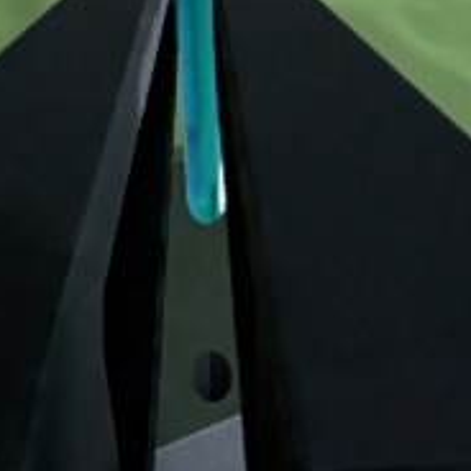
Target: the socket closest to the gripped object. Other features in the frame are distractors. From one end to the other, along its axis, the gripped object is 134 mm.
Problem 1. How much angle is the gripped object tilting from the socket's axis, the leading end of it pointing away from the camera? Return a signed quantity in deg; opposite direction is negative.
13

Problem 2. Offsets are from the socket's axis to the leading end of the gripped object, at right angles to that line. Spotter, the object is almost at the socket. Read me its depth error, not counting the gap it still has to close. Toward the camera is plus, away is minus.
-1.8 mm

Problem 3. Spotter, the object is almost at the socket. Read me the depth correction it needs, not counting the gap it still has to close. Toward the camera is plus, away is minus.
+1.8 mm
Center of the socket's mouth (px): [211, 375]
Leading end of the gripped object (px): [206, 204]
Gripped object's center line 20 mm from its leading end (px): [202, 123]
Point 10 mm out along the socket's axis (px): [210, 327]

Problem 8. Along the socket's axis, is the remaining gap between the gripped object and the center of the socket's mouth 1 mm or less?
No
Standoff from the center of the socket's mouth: 32.7 mm
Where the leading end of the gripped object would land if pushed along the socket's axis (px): [210, 365]
